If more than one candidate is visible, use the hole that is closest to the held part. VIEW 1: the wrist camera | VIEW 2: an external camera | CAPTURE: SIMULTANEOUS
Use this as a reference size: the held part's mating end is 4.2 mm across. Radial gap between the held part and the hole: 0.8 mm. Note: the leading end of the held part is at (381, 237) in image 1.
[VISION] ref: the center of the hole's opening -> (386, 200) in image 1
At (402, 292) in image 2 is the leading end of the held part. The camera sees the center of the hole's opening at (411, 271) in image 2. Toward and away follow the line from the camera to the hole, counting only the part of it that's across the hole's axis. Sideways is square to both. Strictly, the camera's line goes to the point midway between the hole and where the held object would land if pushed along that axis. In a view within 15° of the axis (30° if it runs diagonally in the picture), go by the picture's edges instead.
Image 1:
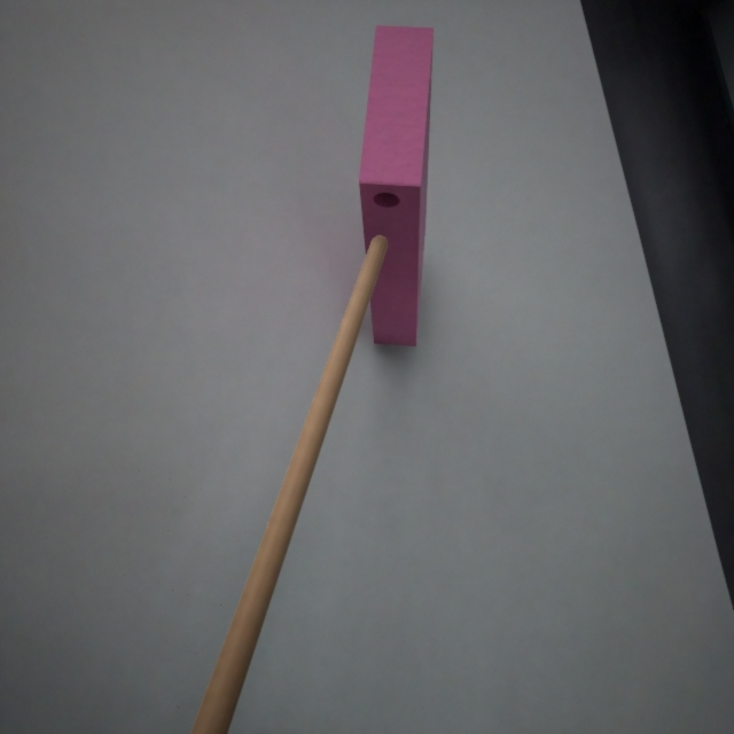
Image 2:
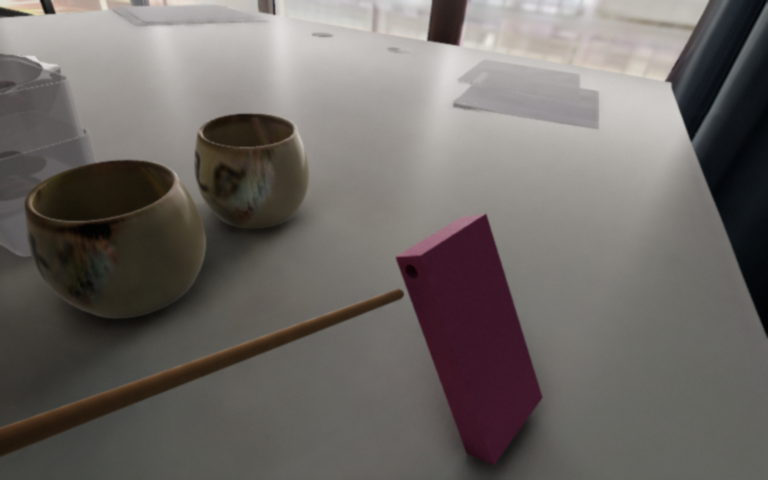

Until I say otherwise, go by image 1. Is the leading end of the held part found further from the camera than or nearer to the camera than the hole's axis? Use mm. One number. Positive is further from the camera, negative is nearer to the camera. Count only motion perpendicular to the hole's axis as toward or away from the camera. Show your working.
Image 1: leading end at (381, 237), hole at (386, 200)
Image 2: leading end at (402, 292), hole at (411, 271)
Let g be the gap along the axis, d the offset away from image 1's camera, and s the offset to the right in image 1
s ≈ -0.3 mm
In image 1 it looks 8.3 mm out along the axis: 0.85 g + 0.53 d = 8.3
In image 2 it looks 4.4 mm across the axis (down is positive): 0.9 d + 0.44 s = 4.4
Solving: g = 6.6 mm, d = 5.0 mm
=> 5.0
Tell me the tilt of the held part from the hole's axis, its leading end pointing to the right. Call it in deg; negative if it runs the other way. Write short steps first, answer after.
Leading end at (381, 237)
50 mm back along its center line: (313, 433)
If it were straight, that would be at (360, 454)
The difference has a component of 48.1 px to the left
At about 5.03 px/mm, that's 48.1 / 5.03 = 9.6 mm
Its back end leans asin(9.6 / 50) = 11° that way, so its leading end points to the right
=> 11
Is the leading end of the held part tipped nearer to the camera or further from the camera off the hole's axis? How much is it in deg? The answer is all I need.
8° further
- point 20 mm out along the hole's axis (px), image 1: (378, 281)
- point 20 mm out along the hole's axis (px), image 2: (372, 297)
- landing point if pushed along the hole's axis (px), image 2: (414, 284)
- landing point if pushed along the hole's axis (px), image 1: (384, 211)
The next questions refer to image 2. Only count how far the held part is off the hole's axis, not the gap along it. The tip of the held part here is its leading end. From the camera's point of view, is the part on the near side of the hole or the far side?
The far side.
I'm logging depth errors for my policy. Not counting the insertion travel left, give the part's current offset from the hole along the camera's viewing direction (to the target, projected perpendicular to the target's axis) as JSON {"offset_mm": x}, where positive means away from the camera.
{"offset_mm": 2.5}
